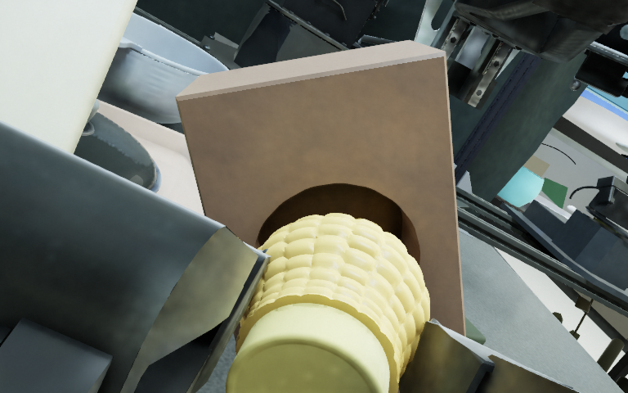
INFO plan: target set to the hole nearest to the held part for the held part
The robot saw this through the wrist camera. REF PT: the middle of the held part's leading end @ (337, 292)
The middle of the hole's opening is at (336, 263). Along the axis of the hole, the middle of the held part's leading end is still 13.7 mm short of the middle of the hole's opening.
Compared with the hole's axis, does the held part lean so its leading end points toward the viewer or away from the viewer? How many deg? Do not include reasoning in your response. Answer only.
away, 3°
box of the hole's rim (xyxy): [252, 184, 420, 335]
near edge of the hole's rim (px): (322, 184)
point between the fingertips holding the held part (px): (335, 298)
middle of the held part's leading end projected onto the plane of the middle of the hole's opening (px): (332, 263)
